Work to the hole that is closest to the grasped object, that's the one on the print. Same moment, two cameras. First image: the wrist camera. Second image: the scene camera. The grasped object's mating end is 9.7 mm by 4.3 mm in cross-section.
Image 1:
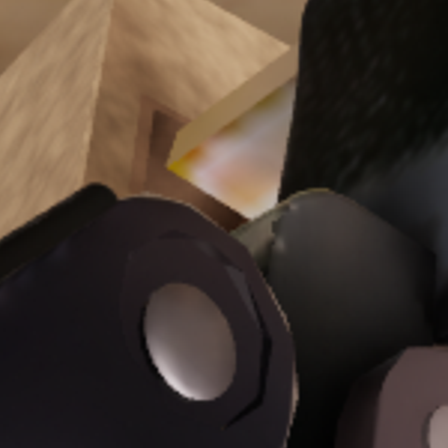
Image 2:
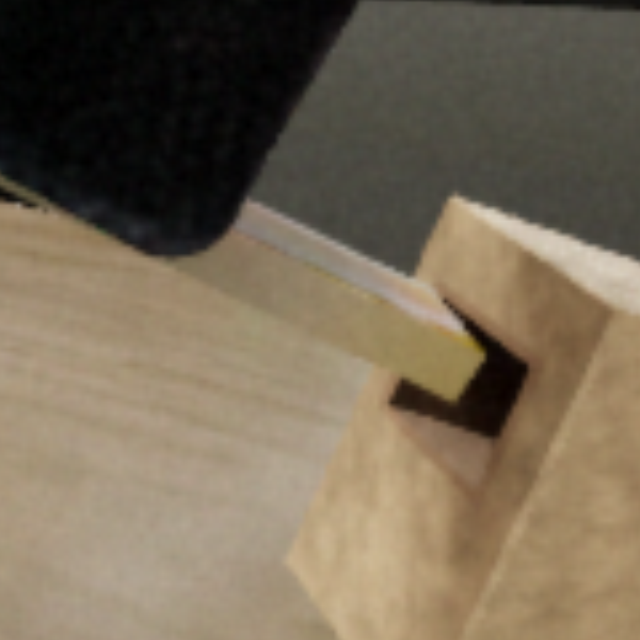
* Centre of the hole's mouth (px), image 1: (219, 186)
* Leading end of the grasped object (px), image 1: (213, 180)
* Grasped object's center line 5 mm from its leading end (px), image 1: (249, 154)
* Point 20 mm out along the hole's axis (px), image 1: (360, 58)
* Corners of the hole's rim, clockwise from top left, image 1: (154, 108), (289, 178), (286, 265), (143, 194)
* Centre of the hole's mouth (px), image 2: (455, 386)
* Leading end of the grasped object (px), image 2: (449, 346)
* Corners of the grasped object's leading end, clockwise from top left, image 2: (445, 293), (488, 354), (454, 402), (414, 339)
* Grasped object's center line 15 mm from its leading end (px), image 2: (273, 262)
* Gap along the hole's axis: 3.7 mm
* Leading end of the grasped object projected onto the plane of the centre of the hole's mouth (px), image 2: (493, 361)
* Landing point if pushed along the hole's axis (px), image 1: (188, 202)
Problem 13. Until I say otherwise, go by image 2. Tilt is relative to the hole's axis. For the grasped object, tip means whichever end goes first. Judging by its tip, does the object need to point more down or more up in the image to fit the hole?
up
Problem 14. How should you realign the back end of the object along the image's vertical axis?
Tilt it down
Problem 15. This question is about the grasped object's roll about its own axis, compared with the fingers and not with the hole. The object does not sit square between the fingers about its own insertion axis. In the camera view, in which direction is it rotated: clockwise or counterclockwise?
Clockwise
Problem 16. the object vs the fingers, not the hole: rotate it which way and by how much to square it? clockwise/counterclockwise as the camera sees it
counterclockwise, 7.6°
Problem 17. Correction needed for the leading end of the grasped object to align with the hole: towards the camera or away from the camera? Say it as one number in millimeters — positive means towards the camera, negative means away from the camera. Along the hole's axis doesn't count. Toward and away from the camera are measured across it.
-3.7
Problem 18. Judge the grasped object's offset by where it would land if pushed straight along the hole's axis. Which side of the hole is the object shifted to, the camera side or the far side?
The camera side, 3.7 mm.
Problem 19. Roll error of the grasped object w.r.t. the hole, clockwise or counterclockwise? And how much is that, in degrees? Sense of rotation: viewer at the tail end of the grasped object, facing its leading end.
Clockwise, 8.7 degrees
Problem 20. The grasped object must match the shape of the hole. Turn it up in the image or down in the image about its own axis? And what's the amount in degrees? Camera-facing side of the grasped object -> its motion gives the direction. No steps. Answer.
Up, 8.7 degrees
